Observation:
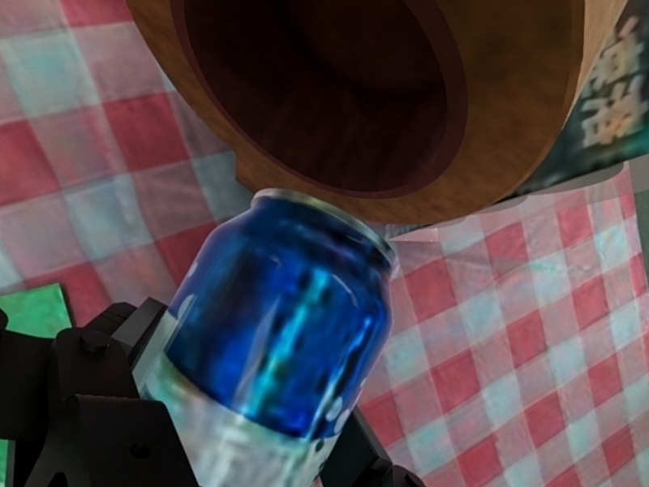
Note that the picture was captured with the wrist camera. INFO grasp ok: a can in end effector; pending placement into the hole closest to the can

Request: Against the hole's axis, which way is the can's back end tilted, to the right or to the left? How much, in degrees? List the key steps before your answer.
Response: Leading end at (323, 237)
50 mm back along its center line: (254, 368)
If it were straight, that would be at (252, 367)
The difference has a component of 2.2 px to the right
At about 2.99 px/mm, that's 2.2 / 2.99 = 0.7 mm
Its back end leans asin(0.7 / 50) = 1° that way, so its leading end points to the left
=> right, 1 deg

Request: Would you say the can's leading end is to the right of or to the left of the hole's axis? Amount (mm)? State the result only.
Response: right, 23.1 mm

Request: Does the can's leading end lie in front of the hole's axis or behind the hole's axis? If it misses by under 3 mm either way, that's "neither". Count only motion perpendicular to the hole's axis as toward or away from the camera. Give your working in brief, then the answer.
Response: Leading end at (323, 237), hole at (307, 105)
Gap along the axis ≈ 18.3 mm
Pushed straight in, it lands at (348, 192)
Its miss has a component of 51.1 px away from the viewer
Scale that way ≈ 1.88 px/mm
Offset = 51.1 / 1.88 = 27.2 mm
=> behind

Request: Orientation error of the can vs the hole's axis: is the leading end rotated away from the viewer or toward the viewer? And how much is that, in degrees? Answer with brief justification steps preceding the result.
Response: If it were straight, the can would be seen about 71° from end-on
It's seen about 72° from end-on
Its back end leans 72 - 71 = 1° away from the viewer, so its leading end points toward the viewer
=> toward, 1 deg
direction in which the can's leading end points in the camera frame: [0.47, -0.88, 0.06]
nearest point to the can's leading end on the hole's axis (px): (272, 165)
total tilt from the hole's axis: 1 deg
